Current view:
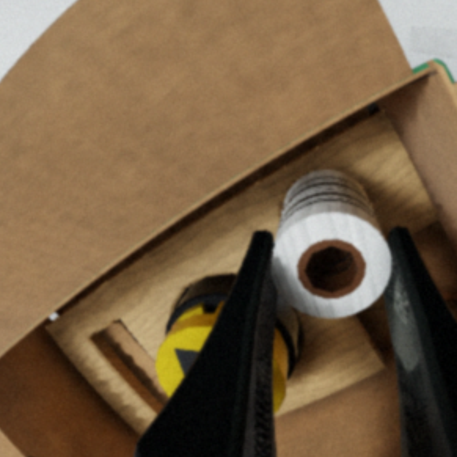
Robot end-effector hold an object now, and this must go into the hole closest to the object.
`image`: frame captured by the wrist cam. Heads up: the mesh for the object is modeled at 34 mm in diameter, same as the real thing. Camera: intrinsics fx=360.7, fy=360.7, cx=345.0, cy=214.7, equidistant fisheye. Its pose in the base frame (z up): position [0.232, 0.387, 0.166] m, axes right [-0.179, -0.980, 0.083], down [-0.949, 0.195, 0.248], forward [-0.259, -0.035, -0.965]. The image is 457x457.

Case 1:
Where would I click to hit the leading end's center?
(326,211)
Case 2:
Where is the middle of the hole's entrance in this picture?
(325,216)
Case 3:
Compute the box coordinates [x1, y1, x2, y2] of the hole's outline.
[279, 171, 370, 259]
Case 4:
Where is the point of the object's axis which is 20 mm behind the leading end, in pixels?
(328,232)
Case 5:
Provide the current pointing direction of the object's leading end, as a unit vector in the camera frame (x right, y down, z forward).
[-0.08, -0.36, 0.93]
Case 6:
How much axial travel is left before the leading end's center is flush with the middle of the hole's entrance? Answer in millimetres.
Can't tell exactly when looking along the axis: roughly 7 to 23 mm. A look from the side would help.
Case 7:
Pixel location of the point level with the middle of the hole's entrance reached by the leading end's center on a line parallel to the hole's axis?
(325,206)
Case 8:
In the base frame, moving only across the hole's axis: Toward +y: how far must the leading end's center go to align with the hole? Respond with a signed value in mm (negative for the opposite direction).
1
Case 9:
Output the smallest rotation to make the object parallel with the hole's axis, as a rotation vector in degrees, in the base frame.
[1, 7, 0]
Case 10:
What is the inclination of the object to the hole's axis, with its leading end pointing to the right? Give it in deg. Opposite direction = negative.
0
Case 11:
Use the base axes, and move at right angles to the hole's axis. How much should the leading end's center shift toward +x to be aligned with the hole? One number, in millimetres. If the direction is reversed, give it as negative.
-4
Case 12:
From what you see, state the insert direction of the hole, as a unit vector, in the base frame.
[0.00, 0.00, -1.00]
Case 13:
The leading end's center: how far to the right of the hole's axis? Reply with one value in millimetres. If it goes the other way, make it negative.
0
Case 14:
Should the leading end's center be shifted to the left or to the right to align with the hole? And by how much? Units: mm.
0 mm
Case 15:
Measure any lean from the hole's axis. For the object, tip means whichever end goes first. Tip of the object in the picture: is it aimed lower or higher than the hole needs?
higher
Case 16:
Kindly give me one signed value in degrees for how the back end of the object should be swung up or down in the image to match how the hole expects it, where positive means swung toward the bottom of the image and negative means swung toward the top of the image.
-7°
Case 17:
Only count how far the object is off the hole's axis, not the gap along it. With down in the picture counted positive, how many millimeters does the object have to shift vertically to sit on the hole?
4 mm
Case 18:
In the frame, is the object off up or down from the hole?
up
